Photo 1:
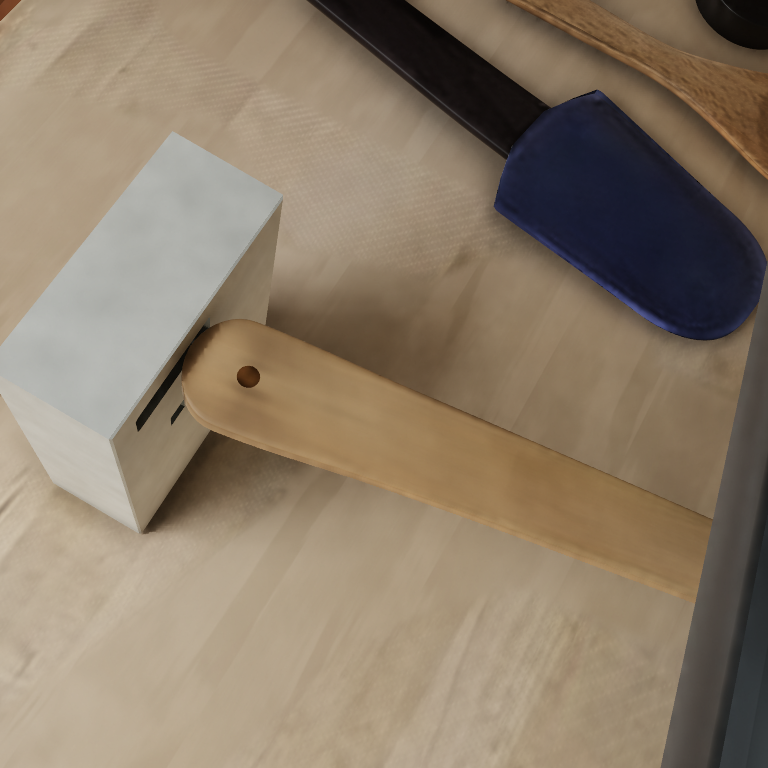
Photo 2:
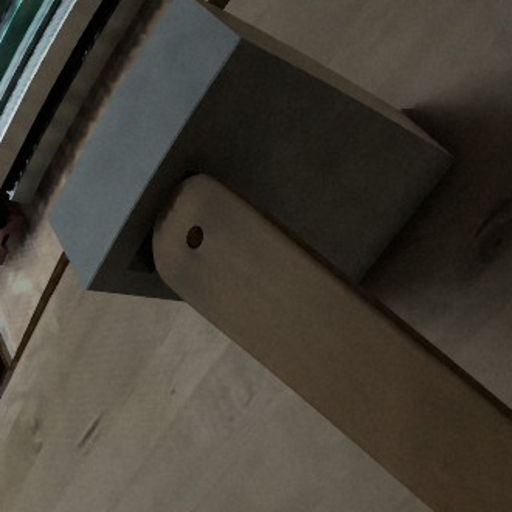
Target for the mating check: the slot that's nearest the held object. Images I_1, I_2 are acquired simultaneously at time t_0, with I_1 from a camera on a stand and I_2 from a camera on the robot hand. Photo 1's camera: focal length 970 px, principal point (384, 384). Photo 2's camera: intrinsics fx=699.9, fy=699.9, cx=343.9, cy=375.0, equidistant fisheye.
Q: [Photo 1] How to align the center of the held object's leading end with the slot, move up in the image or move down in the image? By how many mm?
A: 5.1 mm down

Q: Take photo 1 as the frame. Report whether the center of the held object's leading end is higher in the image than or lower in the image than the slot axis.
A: Higher

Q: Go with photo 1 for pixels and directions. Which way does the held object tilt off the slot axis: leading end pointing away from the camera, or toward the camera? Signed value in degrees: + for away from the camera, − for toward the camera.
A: -5

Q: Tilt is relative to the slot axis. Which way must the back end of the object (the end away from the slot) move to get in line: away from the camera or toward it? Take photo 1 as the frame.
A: Toward it

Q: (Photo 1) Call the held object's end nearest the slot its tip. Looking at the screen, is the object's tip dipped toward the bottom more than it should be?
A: Yes

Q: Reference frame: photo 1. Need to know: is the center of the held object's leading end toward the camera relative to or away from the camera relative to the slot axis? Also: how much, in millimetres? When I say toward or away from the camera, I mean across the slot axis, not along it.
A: 1.8 mm toward

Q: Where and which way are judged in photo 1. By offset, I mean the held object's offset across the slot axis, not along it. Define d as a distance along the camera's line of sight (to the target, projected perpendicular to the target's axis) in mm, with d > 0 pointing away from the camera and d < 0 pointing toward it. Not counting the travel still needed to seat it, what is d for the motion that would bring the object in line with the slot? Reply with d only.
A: 1.8
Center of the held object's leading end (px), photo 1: (186, 356)
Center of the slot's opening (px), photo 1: (174, 373)
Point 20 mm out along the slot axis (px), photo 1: (245, 415)
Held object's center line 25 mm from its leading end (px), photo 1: (283, 395)
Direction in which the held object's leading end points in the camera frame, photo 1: [-0.92, -0.37, -0.07]
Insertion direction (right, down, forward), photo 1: [-0.86, -0.50, 0.03]
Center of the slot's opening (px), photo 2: (168, 224)
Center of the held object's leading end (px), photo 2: (168, 210)
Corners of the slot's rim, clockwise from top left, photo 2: (186, 169), (213, 177), (152, 274), (125, 269)
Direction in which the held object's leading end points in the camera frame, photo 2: [-0.68, -0.58, 0.45]
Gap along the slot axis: 0.8 mm
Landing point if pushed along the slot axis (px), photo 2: (167, 208)
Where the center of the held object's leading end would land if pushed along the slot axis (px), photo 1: (183, 354)

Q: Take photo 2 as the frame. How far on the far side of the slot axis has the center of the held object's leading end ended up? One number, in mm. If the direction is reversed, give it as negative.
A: -5.0

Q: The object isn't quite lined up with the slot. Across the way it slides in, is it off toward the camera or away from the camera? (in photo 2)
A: toward
